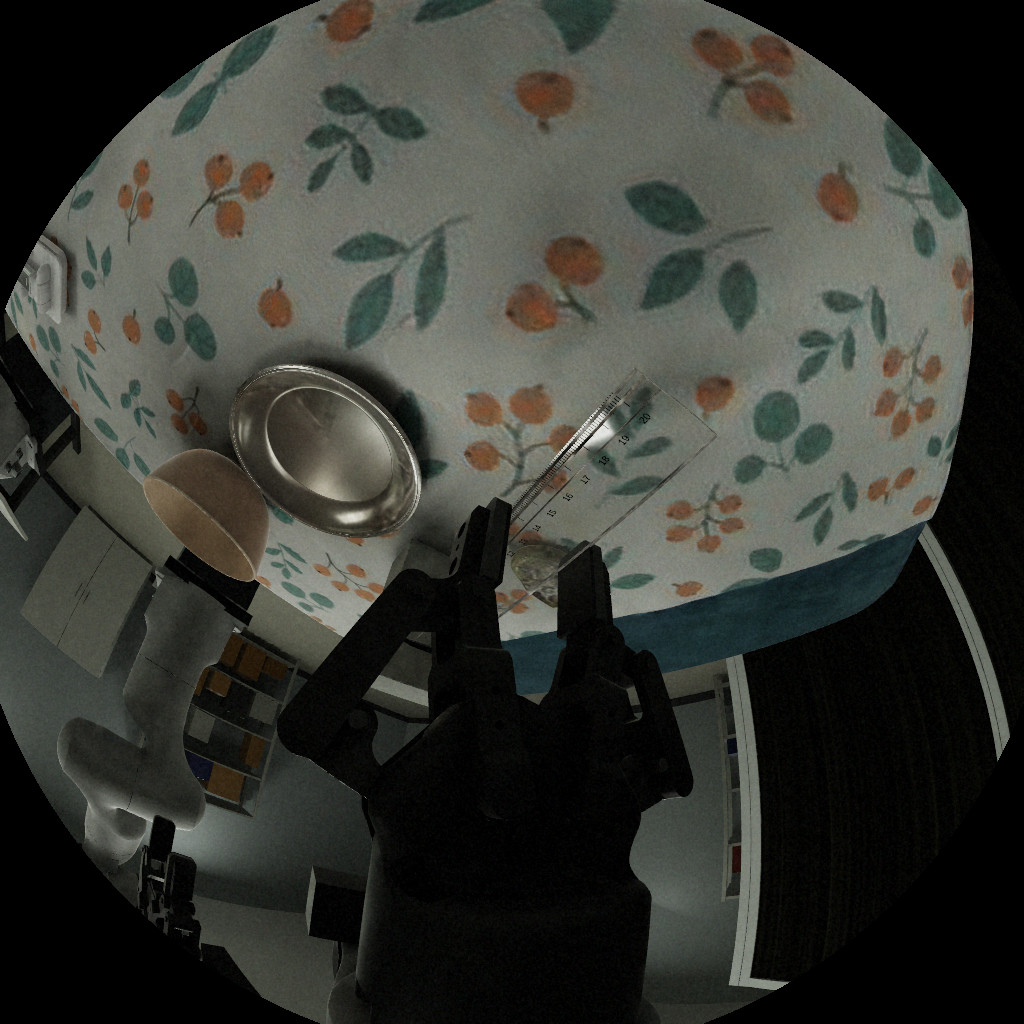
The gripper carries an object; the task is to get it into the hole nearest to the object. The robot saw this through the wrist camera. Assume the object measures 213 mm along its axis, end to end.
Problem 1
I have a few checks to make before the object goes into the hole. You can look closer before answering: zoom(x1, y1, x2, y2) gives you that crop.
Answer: zoom(380, 590, 490, 700)
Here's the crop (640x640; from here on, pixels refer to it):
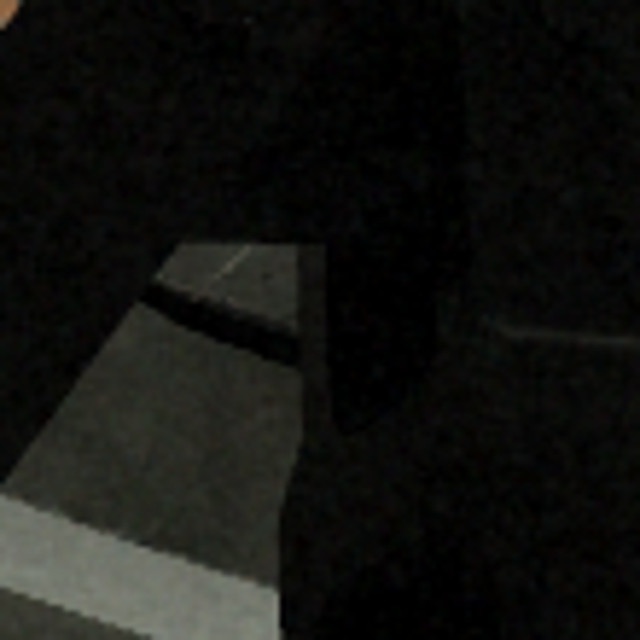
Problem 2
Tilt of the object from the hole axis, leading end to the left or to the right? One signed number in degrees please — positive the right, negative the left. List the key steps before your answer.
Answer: Leading end at (267, 322)
10 mm back along its center line: (295, 296)
If it were straight, that would be at (302, 301)
The difference has a component of 7.4 px to the left
At about 8.29 px/mm, that's 7.4 / 8.29 = 0.9 mm
Its rear end leans asin(0.9 / 10) = 5° that way, so its leading end points to the right
Answer: +5
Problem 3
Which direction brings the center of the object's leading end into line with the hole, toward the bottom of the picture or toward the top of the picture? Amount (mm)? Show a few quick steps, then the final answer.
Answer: Leading end at (267, 322), hole at (255, 332)
Gap along the axis ≈ 4.2 mm
Pushed straight in, it lands at (252, 330)
Its miss has a component of 1.6 px toward the top of the picture
Scale that way ≈ 7.92 px/mm
Offset = 1.6 / 7.92 = 0.2 mm
Answer: down, 0.2 mm
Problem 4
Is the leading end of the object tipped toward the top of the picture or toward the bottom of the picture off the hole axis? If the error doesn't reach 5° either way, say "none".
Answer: none
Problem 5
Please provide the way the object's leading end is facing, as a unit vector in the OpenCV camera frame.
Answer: [-0.50, 0.57, 0.65]
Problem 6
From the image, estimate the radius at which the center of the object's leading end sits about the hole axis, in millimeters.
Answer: 0.4 mm
